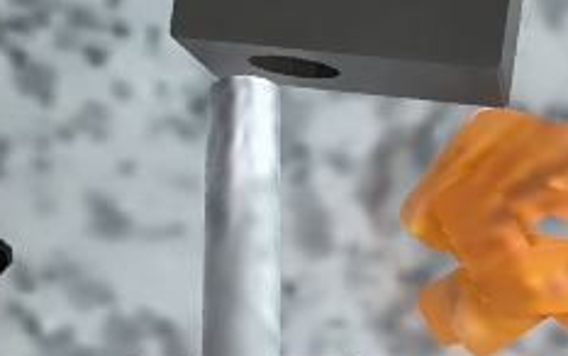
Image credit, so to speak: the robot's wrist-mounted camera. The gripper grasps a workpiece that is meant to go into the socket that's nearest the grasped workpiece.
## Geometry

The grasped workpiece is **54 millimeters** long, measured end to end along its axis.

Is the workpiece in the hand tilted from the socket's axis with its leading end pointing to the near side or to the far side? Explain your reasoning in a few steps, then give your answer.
If it were straight, the workpiece would be seen about 80° from end-on
It's seen about 63° from end-on
Its rear end leans 80 - 63 = 17° to the near side, so its leading end points to the far side
Answer: Far side

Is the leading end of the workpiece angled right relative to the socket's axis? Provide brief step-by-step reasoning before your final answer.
Leading end at (243, 92)
20 mm back along its center line: (241, 265)
If it were straight, that would be at (218, 273)
The difference has a component of 22.9 px right
At about 9.4 px/mm, that's 22.9 / 9.4 = 2.4 mm
Its rear end leans asin(2.4 / 20) = 7° that way, so its leading end points left
Answer: No

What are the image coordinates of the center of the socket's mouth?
(293, 67)

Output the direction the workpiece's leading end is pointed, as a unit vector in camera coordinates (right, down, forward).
[-0.01, -0.95, 0.30]

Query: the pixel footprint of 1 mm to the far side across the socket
1.9

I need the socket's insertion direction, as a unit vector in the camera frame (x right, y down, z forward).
[0.14, -0.99, 0.03]

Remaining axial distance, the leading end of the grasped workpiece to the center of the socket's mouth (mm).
3.5 mm

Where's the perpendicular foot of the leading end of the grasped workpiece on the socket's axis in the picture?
(289, 98)

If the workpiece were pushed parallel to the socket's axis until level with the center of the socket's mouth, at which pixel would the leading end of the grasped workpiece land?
(248, 61)
